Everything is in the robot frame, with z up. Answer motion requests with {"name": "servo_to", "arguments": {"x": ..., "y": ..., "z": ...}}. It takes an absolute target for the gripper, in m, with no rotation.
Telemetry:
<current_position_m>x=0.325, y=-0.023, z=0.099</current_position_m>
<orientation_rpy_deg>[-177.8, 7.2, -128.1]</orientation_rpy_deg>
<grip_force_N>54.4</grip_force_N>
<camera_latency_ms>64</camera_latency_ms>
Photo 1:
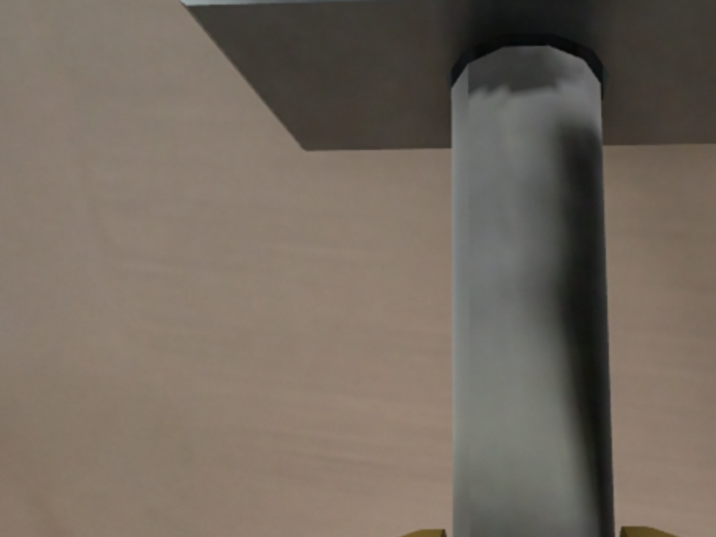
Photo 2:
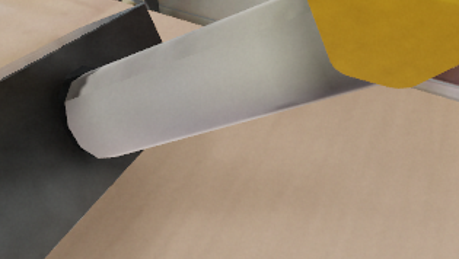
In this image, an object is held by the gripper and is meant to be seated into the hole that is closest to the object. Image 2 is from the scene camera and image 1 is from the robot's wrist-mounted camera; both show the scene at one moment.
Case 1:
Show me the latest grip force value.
54.4 N
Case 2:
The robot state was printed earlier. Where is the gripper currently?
x=0.325, y=-0.023, z=0.099
